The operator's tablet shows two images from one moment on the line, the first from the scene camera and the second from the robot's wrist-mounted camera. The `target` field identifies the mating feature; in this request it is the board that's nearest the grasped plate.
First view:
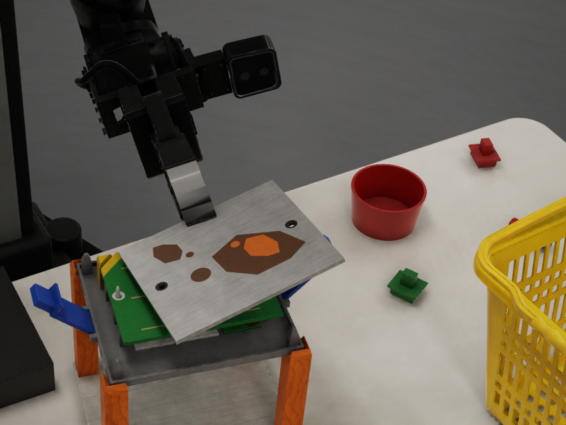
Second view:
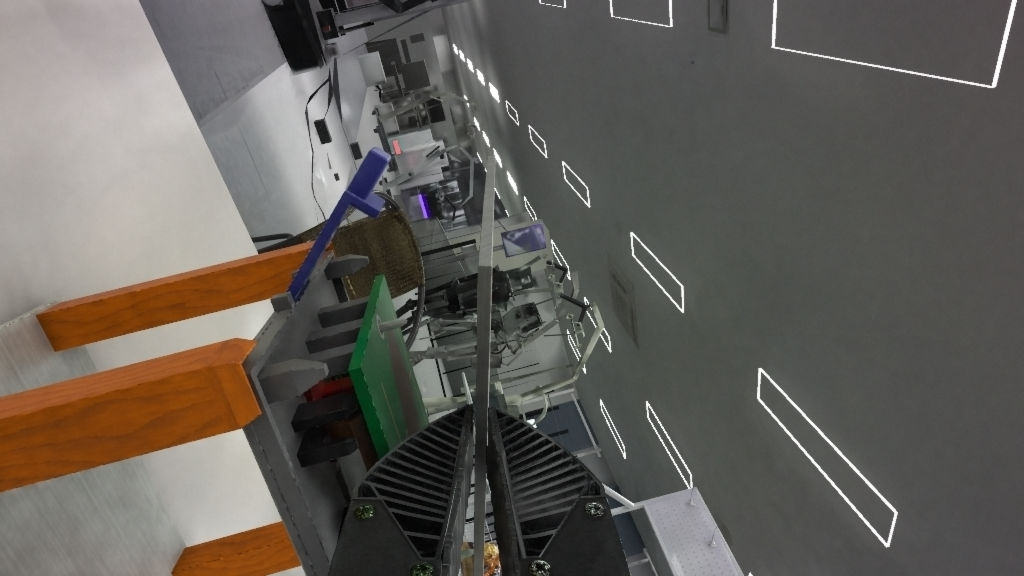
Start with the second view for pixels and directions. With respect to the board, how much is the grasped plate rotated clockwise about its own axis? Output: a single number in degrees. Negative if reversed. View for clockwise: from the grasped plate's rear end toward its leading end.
-8

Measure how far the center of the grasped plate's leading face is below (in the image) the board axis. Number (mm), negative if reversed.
-30.9

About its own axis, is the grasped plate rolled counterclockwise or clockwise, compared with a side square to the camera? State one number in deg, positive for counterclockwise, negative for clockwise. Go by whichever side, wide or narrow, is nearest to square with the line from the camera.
33

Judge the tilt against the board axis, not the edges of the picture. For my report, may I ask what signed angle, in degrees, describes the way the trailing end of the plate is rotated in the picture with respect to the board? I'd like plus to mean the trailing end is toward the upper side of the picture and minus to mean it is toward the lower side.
-16°

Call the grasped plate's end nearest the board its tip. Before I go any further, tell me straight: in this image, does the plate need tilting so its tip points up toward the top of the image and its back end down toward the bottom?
No

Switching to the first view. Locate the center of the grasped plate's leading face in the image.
(228, 258)

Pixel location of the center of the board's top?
(188, 283)

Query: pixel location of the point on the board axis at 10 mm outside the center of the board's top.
(188, 274)

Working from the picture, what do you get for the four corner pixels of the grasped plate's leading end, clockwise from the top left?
(119, 255), (273, 182), (345, 261), (176, 345)

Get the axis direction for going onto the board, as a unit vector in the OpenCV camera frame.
[-0.08, 0.76, 0.65]

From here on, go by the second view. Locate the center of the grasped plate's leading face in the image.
(480, 356)

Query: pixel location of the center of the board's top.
(419, 450)

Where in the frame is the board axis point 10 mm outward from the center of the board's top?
(443, 443)

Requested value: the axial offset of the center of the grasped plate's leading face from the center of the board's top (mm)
34.1

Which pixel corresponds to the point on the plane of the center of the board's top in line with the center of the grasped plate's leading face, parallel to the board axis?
(402, 377)

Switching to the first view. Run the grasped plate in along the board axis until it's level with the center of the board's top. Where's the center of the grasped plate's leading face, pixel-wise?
(226, 289)

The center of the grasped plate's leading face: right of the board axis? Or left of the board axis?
right
